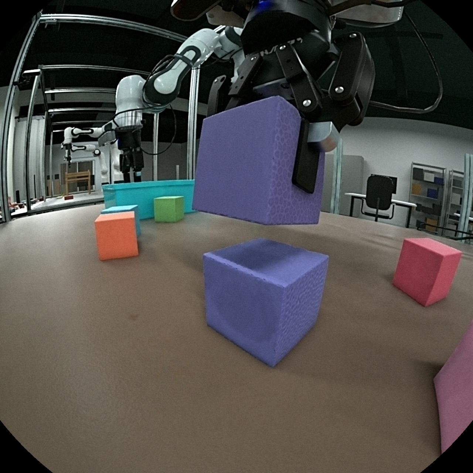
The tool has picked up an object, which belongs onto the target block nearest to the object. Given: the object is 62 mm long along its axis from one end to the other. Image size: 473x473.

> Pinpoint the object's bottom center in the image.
(256, 216)
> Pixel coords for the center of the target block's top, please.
(269, 254)
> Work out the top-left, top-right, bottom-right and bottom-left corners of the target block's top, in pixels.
(201, 253), (261, 236), (330, 254), (283, 288)
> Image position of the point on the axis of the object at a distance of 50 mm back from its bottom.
(265, 139)
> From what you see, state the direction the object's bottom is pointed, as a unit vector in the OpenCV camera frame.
[-0.11, 0.98, 0.19]
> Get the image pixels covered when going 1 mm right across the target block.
1.5
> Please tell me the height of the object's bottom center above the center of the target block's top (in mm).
24 mm
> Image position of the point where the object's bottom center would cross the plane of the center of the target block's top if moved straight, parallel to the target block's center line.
(254, 252)
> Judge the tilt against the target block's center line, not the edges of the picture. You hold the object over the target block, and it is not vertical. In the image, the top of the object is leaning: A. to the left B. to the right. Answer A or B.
B
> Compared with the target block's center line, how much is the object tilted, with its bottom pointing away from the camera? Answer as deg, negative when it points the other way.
-5
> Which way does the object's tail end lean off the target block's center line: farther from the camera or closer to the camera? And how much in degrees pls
Farther, 5°
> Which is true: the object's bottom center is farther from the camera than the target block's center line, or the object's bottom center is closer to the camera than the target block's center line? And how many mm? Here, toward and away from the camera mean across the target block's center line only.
Farther, 3 mm
